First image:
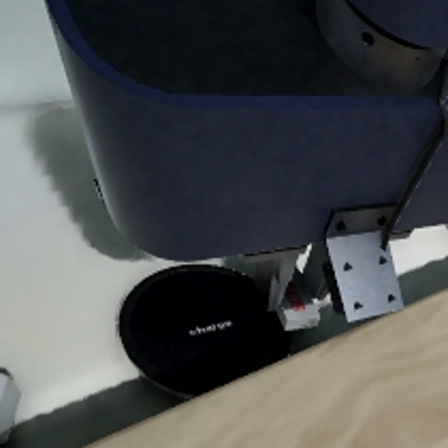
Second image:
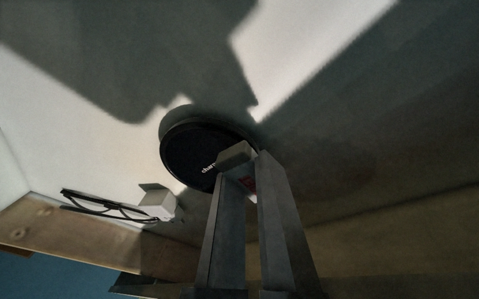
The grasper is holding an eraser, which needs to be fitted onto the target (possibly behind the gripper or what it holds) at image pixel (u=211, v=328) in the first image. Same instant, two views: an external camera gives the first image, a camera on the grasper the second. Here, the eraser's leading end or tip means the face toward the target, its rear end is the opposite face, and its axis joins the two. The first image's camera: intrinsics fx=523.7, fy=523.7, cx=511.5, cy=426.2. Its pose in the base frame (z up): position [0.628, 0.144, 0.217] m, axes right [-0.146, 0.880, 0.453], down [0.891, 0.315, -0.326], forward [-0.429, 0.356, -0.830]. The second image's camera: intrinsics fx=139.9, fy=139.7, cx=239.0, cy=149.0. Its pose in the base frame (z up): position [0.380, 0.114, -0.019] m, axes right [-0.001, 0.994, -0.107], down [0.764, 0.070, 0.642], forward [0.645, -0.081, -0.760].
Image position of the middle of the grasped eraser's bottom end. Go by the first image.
(288, 300)
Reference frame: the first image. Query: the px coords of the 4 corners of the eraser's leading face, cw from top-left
(259, 274), (292, 271), (317, 326), (284, 331)
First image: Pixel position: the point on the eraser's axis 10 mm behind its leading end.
(290, 290)
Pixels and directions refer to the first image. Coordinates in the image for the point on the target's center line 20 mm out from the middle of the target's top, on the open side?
(210, 310)
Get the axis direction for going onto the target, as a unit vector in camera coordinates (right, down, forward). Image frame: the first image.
[-0.45, 0.33, 0.83]
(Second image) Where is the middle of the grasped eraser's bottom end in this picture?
(250, 167)
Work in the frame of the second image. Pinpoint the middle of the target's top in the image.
(210, 167)
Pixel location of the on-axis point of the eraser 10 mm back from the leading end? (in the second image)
(249, 179)
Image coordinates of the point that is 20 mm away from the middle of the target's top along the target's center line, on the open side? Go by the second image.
(203, 186)
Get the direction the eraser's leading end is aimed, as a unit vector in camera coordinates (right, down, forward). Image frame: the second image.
[0.10, -0.59, 0.80]
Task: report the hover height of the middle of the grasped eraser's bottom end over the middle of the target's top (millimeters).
19.7 mm
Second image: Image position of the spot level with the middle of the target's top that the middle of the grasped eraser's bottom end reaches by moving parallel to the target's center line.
(251, 147)
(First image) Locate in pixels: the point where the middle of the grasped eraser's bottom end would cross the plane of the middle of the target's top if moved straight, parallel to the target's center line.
(285, 317)
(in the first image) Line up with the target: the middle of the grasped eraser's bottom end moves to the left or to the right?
left
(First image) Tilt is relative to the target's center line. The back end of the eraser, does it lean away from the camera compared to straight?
Yes
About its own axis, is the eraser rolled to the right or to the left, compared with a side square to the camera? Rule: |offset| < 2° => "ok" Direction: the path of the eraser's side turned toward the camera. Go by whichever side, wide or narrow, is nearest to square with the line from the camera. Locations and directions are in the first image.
right
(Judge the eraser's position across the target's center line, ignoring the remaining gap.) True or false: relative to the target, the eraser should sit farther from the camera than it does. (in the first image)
False
